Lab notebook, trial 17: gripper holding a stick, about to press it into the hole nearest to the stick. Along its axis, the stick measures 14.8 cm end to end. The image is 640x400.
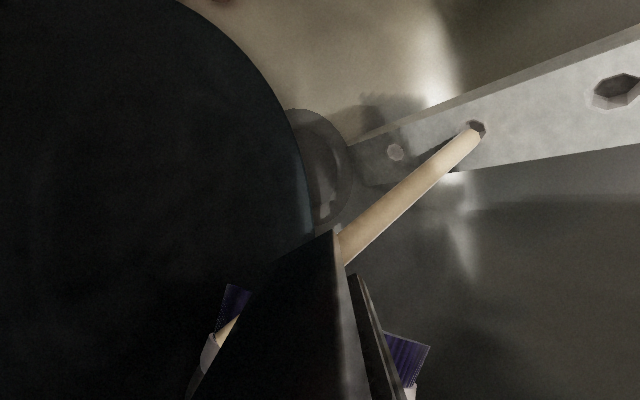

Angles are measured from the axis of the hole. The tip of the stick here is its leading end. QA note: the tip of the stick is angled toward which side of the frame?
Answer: Right

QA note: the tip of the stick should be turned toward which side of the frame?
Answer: Left

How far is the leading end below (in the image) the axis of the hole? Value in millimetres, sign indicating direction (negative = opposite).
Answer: 3

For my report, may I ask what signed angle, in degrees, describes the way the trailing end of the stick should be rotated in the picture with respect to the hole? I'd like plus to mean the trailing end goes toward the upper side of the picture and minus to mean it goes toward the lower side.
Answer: +5°

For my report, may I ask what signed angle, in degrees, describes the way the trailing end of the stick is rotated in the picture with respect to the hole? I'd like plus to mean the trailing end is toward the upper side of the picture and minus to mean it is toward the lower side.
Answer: -5°

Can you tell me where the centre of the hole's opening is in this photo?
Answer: (471, 131)

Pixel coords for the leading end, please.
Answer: (469, 138)

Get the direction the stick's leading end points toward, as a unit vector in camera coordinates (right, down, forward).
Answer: [0.74, -0.53, 0.42]

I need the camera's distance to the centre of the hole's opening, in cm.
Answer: 16.1 cm

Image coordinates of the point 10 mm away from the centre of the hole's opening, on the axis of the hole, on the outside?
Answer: (465, 138)

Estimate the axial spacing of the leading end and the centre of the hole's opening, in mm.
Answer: 2 mm

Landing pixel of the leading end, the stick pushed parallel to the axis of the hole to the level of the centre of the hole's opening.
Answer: (470, 136)

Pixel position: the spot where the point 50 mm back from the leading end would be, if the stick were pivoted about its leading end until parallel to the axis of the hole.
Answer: (431, 182)
